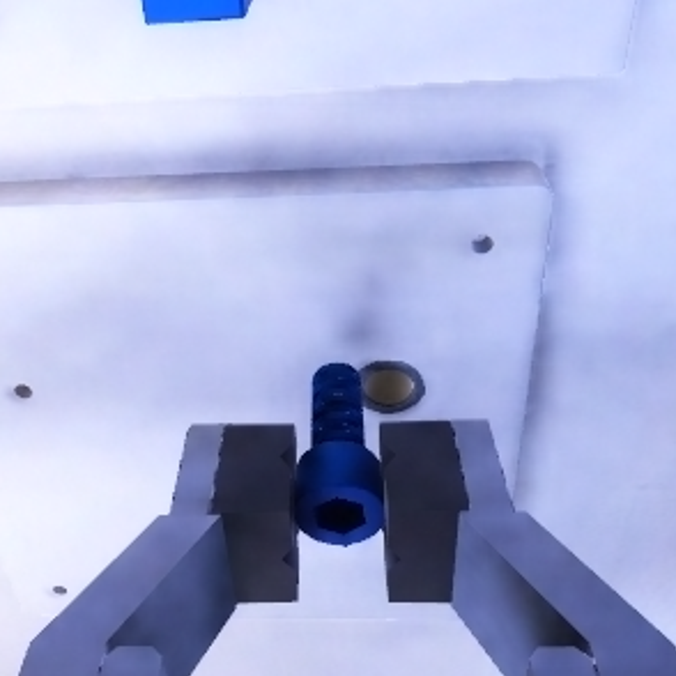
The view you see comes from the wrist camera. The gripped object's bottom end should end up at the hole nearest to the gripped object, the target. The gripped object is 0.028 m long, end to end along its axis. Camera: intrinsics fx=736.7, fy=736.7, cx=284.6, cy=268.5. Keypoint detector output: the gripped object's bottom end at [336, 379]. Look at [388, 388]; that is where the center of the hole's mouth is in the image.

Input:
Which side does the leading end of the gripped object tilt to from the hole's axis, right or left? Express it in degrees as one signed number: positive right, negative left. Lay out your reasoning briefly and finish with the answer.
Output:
Leading end at [336, 379]
20 mm back along its center line: [338, 471]
If it were straight, that would be at [335, 472]
The difference has a component of 2.9 px right
At about 7.02 px/mm, that's 2.9 / 7.02 = 0.4 mm
Its back end leans asin(0.4 / 20) = 1° that way, so its leading end points left
Final answer: -1
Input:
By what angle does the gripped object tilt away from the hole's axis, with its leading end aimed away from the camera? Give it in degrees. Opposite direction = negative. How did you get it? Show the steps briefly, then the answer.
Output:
Leading end at [336, 379]
20 mm back along its center line: [338, 471]
If it were straight, that would be at [335, 472]
The difference has a component of 1.1 px closer to the camera
At about 4.88 px/mm, that's 1.1 / 4.88 = 0.2 mm
Its back end leans asin(0.2 / 20) = 1° that way, so its leading end points farther from the camera
Final answer: 1
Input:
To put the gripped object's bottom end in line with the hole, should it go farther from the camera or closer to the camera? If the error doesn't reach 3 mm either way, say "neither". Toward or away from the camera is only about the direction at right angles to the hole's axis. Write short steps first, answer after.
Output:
Leading end at [336, 379], hole at [388, 388]
Gap along the axis ≈ 7.1 mm
Pushed straight in, it lands at [336, 352]
Its miss has a component of 37.8 px closer to the camera
Scale that way ≈ 4.36 px/mm
Offset = 37.8 / 4.36 = 8.7 mm
Final answer: Farther
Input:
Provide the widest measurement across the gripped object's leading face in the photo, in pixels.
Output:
49 px
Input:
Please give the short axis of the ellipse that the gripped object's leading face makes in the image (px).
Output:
37 px
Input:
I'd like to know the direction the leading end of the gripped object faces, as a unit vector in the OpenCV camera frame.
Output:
[0.04, -0.53, 0.85]
